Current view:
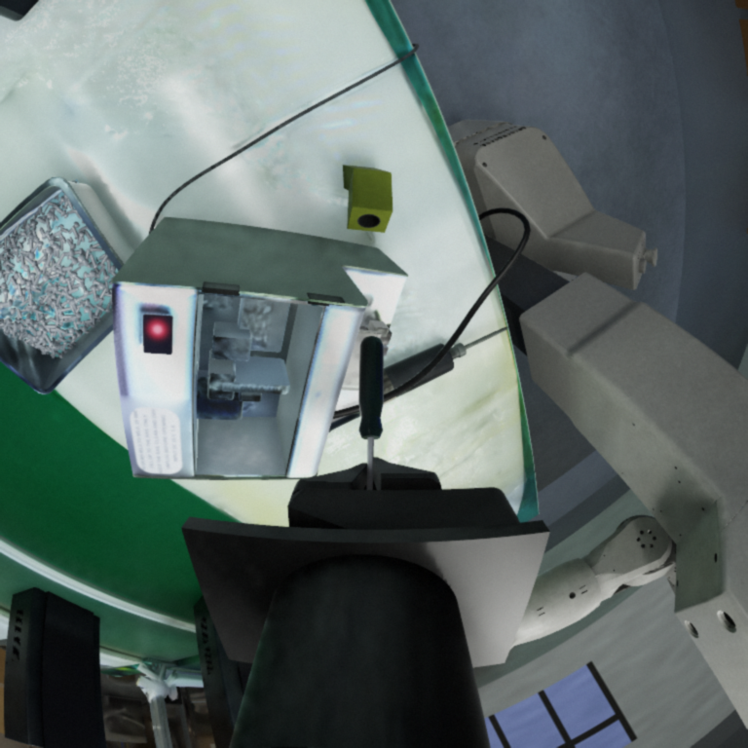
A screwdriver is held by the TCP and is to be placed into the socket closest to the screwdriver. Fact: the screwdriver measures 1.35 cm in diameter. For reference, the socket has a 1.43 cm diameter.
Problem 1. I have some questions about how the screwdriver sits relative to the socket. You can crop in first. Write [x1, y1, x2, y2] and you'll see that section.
[210, 150, 530, 470]
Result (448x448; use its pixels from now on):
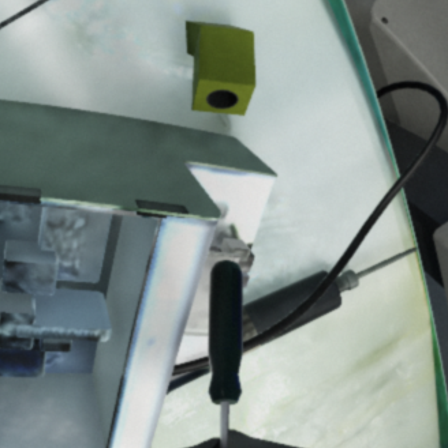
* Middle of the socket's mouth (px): (222, 99)
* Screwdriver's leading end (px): (226, 263)
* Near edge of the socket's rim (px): (222, 90)
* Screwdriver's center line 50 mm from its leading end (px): (225, 377)
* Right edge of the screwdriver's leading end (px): (240, 264)
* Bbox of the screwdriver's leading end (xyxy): [212, 257, 240, 270]
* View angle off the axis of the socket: 52°
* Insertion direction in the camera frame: [-0.01, -0.97, 0.25]
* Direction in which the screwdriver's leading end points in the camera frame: [0.01, -0.91, 0.40]
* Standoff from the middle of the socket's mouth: 0.0870 m
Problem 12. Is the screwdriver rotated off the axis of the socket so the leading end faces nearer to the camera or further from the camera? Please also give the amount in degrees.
Further, 9°
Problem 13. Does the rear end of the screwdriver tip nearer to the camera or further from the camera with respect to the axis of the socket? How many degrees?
Nearer, 9°
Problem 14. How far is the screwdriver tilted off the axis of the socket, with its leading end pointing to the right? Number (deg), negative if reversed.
1
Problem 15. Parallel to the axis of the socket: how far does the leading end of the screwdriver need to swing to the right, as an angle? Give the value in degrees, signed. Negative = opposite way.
-1
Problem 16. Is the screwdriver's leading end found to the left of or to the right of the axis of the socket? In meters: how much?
Right, 0.0017 m
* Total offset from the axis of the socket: 0.0017 m
